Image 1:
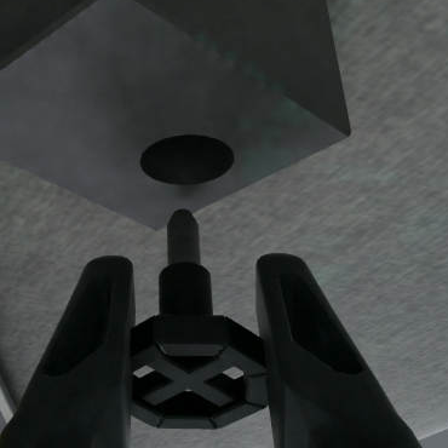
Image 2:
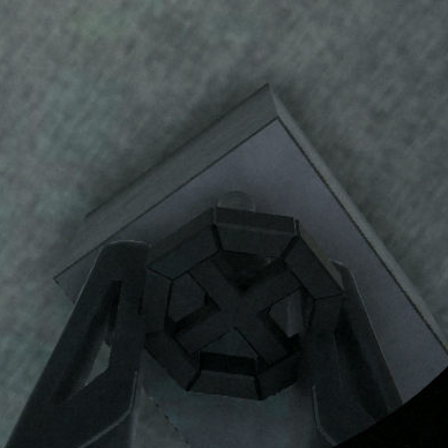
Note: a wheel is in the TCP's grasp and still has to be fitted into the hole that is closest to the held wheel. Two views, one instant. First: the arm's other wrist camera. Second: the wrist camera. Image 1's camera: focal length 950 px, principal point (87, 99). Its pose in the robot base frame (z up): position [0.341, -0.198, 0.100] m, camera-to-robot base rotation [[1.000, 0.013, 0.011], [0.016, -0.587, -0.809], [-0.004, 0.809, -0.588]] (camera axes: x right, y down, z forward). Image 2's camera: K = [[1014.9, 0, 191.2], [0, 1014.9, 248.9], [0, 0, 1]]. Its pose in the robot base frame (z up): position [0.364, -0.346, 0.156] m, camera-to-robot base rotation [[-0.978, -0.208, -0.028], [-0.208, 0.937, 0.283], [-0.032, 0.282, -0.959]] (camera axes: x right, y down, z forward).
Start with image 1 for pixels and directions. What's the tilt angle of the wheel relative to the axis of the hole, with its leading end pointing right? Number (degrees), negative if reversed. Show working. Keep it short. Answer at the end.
Leading end at (182, 213)
20 mm back along its center line: (186, 333)
If it were straight, that would be at (190, 348)
The difference has a component of 2.8 px left
At about 7.78 px/mm, that's 2.8 / 7.78 = 0.4 mm
Its back end leans asin(0.4 / 20) = 1° that way, so its leading end points right
=> 1

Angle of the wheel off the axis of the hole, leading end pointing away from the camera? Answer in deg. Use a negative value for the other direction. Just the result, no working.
11

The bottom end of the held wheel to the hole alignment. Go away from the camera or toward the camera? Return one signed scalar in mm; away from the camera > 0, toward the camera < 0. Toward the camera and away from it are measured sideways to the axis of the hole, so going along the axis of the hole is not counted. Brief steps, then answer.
Image 1: leading end at (182, 213), hole at (186, 160)
Image 2: leading end at (236, 198), hole at (220, 266)
Let g be the gap along the axis, d the offset away from image 1's camera, and s the offset to the right in image 1
s ≈ -1.1 mm
In image 1 it looks 7.5 mm out along the axis: 0.85 g + 0.53 d = 7.5
In image 2 it looks -8.4 mm out along the axis: 0.3 g - 0.95 d - 0.07 s = -8.4
Solving: g = 2.7 mm, d = 9.8 mm
=> -9.8
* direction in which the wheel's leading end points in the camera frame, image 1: [0.04, -0.68, 0.73]
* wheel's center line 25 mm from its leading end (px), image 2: (238, 303)
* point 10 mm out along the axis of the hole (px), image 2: (220, 291)
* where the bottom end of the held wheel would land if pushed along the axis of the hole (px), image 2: (235, 193)
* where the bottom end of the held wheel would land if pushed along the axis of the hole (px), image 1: (181, 197)
